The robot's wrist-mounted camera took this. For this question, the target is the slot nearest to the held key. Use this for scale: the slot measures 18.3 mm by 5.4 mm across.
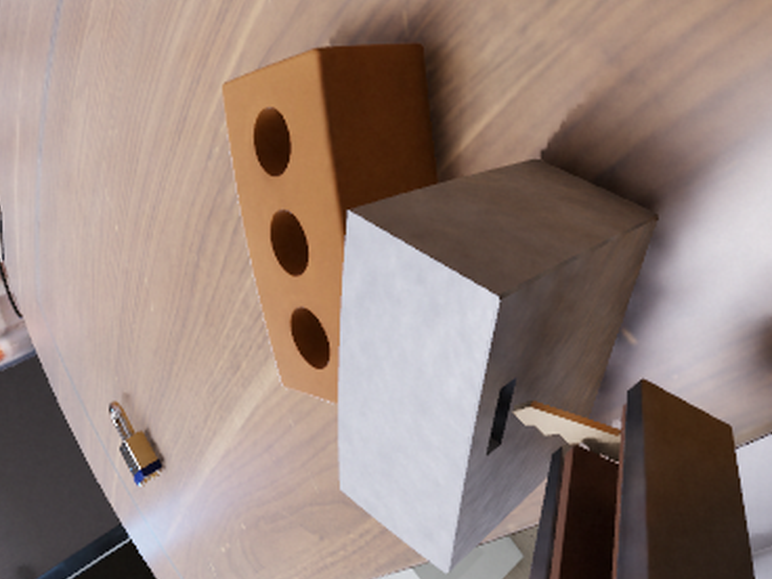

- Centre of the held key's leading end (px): (513, 408)
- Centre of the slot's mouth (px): (500, 418)
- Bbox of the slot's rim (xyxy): [485, 376, 517, 457]
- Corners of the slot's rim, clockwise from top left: (500, 388), (517, 376), (501, 444), (485, 457)
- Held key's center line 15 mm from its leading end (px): (586, 433)
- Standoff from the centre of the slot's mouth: 1.3 mm
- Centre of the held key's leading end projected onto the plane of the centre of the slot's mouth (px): (508, 404)
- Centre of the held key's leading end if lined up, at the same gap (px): (506, 421)
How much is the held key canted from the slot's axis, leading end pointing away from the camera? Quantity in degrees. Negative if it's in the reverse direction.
-18
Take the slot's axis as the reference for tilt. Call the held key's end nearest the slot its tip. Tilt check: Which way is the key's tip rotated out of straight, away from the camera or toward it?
The tip is rotated 18° toward the camera.
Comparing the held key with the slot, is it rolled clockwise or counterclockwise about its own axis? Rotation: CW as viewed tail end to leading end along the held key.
Counterclockwise
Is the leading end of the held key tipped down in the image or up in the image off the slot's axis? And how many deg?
13° down
